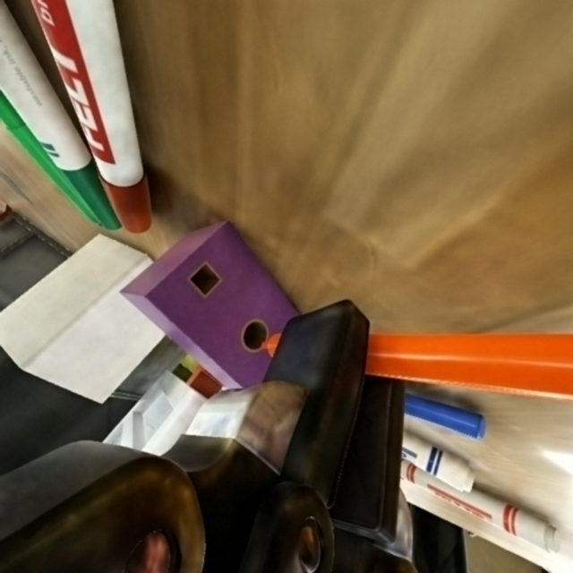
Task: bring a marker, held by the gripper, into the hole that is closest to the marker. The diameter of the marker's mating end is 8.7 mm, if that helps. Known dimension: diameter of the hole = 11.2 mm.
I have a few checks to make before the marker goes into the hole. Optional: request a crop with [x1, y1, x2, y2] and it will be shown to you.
[190, 300, 290, 400]
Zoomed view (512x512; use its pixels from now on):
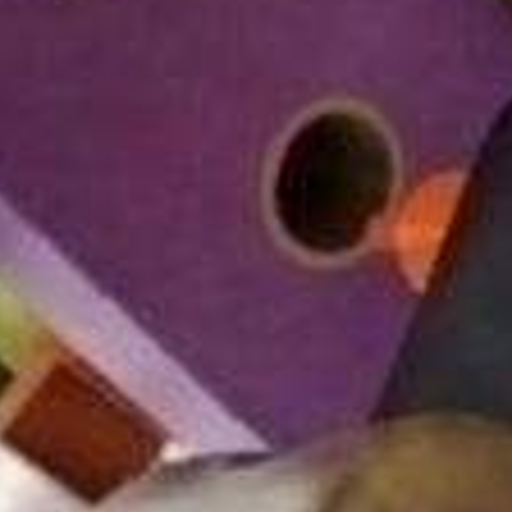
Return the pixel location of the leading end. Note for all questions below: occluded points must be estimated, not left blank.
[375, 229]
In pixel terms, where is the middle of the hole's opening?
[335, 182]
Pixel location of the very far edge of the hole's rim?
[389, 198]
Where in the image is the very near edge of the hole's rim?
[278, 165]
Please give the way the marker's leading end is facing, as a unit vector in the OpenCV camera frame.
[-0.60, 0.13, 0.79]
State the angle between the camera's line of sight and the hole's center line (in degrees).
36°
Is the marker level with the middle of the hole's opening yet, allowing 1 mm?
No
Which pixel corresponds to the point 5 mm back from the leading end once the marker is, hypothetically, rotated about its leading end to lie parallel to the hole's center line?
[417, 242]
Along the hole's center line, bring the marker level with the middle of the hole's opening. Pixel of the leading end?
[305, 208]
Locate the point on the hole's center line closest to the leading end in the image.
[406, 201]
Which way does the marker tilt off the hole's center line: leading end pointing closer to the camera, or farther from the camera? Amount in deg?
Farther, 7°
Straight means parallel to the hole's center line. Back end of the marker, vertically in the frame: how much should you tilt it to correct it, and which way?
7°, down
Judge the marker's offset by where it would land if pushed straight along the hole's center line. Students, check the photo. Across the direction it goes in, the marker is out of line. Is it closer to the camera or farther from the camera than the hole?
Closer
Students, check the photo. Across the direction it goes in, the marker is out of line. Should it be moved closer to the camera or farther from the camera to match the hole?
Farther
